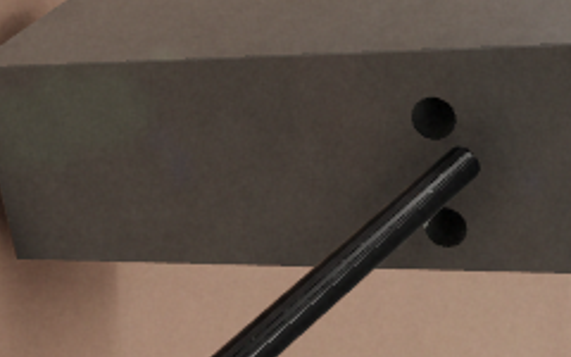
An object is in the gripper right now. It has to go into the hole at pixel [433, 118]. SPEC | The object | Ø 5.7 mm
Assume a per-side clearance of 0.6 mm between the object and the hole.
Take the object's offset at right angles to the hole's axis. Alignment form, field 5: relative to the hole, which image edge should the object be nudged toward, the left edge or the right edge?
Left edge
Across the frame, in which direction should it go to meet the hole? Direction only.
left
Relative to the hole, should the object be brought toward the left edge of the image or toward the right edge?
It should be brought toward the left edge.
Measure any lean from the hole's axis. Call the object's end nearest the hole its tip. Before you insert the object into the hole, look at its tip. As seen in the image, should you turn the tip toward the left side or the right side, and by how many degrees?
The left side, 14 degrees
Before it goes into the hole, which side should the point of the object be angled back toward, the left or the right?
It should be angled back toward the left.
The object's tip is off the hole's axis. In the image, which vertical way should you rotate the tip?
Down
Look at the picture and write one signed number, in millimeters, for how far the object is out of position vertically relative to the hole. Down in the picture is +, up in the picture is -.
+4 mm
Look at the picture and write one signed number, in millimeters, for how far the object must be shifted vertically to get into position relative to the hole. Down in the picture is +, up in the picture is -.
-4 mm
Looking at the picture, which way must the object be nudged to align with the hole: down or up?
Up
